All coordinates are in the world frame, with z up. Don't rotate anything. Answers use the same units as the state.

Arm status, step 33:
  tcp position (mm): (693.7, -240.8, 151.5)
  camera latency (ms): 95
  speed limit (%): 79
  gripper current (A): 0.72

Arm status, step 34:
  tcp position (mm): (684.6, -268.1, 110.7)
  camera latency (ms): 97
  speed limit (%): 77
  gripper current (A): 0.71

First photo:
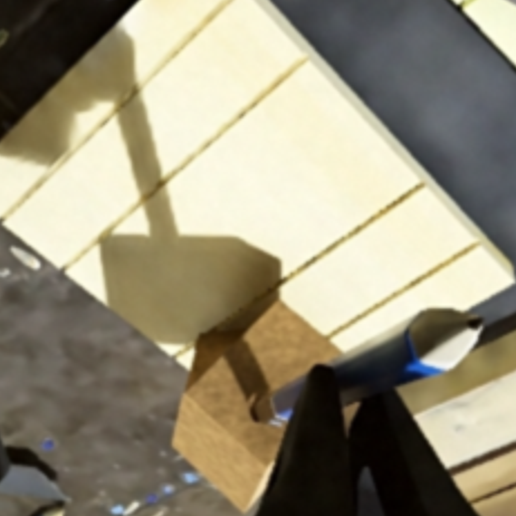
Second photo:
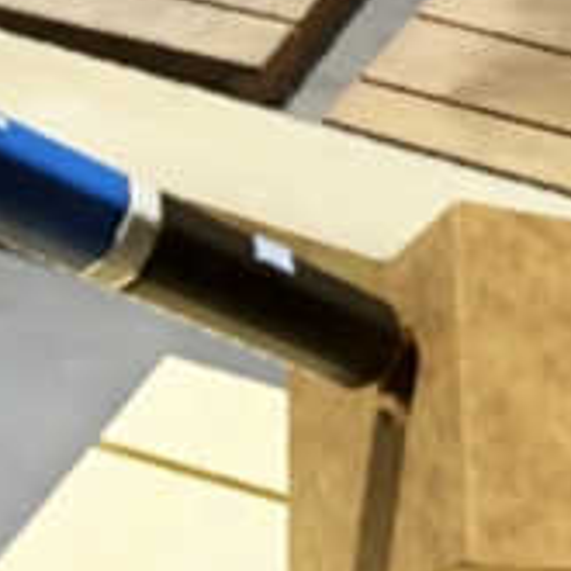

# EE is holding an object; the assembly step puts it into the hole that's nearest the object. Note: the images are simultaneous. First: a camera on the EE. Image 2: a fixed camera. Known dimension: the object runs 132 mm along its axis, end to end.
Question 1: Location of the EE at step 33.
(693.7, -240.8, 151.5)
